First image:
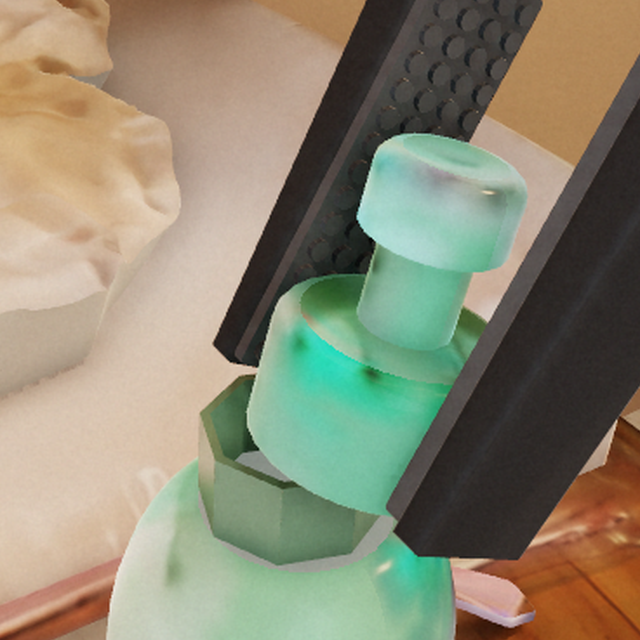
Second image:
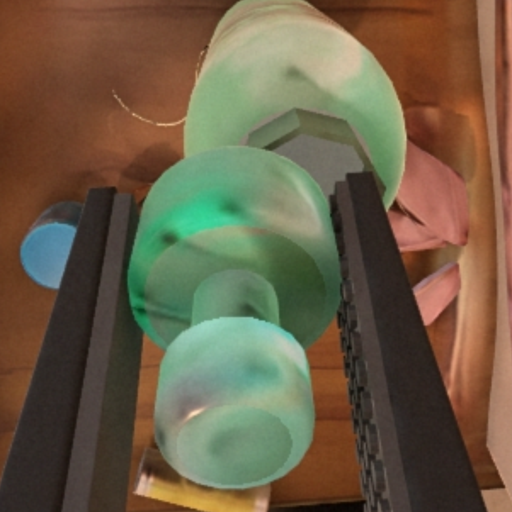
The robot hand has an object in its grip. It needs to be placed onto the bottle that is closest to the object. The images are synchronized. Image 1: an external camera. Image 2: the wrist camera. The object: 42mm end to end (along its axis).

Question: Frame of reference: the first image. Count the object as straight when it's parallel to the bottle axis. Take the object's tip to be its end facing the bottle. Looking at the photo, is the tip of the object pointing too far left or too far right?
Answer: It's pointing too far left.
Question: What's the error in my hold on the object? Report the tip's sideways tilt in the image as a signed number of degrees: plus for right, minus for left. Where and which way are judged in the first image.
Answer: -10°
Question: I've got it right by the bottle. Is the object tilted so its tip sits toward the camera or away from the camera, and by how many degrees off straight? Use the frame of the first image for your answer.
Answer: Tip toward the camera, 8°
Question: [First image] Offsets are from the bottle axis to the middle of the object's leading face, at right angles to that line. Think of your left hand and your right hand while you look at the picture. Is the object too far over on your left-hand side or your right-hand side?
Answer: It's too far over on the right-hand side.
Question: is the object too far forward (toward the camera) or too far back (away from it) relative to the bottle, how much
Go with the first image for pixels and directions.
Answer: too far forward, 9.7 mm
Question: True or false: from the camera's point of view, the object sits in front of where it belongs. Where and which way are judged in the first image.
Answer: True
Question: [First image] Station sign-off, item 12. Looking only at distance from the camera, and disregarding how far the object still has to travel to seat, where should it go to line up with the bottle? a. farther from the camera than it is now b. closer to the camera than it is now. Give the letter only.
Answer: a
